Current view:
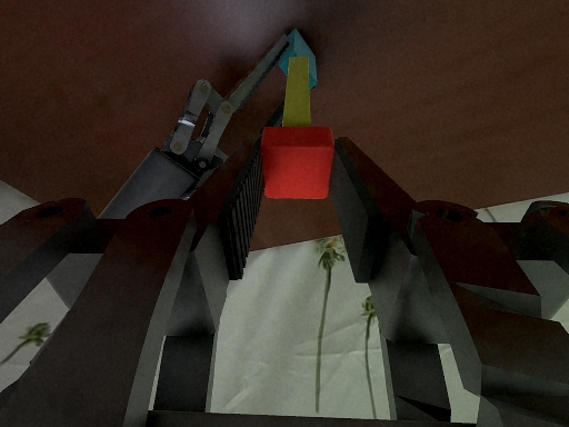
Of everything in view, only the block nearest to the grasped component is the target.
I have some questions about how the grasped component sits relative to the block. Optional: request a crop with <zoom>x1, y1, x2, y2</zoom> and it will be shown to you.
<zoom>230, 80, 370, 220</zoom>
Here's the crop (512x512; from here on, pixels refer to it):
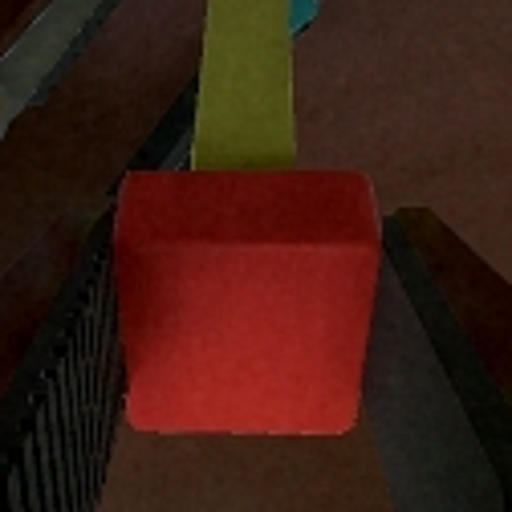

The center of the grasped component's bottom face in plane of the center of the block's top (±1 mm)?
no

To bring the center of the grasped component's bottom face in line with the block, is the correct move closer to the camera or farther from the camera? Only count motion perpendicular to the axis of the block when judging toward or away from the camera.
farther

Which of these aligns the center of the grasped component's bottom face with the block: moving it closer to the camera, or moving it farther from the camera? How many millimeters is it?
3.4 mm farther
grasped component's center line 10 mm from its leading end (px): (243, 321)
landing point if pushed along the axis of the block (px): (244, 230)
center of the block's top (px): (243, 251)
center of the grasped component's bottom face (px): (243, 272)
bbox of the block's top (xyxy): [190, 156, 296, 330]
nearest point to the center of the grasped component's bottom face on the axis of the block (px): (243, 293)
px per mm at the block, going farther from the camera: 6.1

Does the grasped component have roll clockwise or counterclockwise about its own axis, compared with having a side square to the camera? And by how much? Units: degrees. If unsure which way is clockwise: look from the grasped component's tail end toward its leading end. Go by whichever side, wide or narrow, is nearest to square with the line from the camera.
1.6 degrees clockwise
